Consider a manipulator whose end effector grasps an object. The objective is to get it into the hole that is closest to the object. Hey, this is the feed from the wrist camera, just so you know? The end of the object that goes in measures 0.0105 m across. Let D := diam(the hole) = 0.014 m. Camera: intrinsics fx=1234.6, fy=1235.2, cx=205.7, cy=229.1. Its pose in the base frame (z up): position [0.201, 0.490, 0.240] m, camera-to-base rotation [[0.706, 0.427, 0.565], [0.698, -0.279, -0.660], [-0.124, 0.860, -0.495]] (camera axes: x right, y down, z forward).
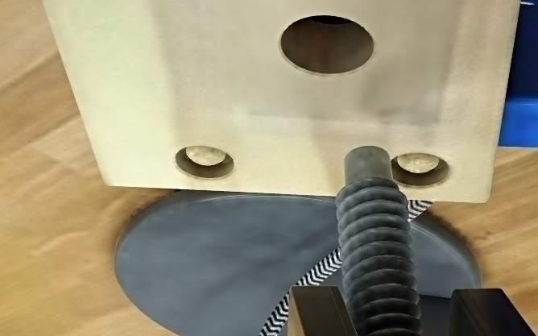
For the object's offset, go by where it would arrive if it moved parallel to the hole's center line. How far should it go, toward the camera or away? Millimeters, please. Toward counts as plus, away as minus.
+16.8 mm
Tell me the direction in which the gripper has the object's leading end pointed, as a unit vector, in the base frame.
[-0.08, -0.13, -0.99]
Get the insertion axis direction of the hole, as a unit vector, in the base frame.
[0.00, 0.00, -1.00]
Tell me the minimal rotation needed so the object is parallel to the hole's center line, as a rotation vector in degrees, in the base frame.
[7, -4, 0]
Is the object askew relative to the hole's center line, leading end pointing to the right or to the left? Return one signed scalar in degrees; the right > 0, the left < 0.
-8.3
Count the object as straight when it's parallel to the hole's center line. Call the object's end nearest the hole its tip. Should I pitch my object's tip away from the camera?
No.
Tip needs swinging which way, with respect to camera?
Toward the camera.
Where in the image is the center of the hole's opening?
[326, 47]
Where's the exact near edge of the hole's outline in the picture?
[328, 16]
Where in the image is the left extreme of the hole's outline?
[280, 43]
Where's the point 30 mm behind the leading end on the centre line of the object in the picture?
[384, 325]
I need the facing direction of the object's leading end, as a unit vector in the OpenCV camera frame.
[-0.02, -0.85, 0.53]
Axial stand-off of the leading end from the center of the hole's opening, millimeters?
8.2 mm
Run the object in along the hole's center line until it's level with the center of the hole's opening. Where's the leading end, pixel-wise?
[369, 115]
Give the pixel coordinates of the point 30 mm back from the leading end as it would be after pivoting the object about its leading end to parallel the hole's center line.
[354, 327]
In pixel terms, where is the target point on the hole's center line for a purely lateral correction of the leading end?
[322, 90]
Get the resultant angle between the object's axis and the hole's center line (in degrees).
8.4°
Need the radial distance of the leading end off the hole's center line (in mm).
18.4 mm
